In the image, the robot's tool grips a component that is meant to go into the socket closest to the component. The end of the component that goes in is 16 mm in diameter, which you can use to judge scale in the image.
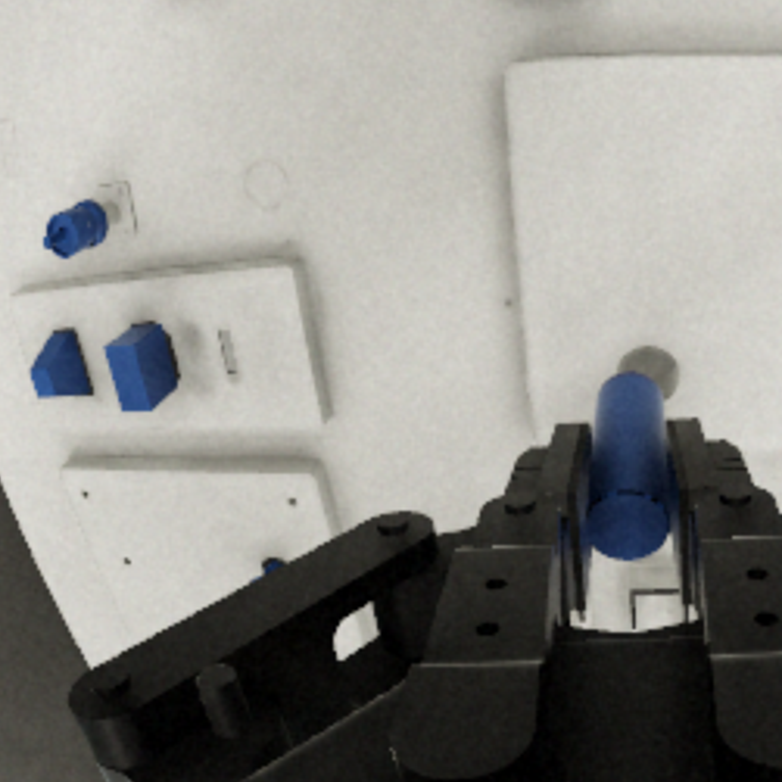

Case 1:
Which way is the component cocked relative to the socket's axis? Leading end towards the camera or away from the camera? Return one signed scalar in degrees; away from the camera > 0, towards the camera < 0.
-1

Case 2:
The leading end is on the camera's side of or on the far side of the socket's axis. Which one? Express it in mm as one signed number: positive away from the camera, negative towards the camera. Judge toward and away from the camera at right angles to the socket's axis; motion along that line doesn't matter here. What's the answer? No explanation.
-3

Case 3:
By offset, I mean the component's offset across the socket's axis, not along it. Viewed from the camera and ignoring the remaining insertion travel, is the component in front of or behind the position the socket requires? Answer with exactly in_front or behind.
in_front

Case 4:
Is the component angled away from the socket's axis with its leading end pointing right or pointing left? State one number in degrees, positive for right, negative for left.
0

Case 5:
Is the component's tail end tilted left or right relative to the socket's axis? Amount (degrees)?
0 degrees

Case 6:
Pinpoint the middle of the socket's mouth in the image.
(647, 376)

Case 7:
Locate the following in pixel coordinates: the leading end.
(630, 401)

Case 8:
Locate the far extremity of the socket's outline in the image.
(647, 405)

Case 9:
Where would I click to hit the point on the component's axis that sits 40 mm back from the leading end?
(628, 497)

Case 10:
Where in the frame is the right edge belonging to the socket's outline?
(680, 376)

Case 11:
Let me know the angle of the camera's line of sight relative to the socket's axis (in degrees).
24 degrees

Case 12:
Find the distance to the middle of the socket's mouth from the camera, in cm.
20.4 cm

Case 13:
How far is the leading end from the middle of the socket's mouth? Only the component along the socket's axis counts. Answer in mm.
21 mm

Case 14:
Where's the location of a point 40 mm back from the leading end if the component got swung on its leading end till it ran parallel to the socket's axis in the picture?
(627, 493)

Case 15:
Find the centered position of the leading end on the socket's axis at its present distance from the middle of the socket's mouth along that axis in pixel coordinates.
(648, 412)

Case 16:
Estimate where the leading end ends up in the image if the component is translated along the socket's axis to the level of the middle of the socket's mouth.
(631, 365)

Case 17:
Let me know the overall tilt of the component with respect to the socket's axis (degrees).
1 degree
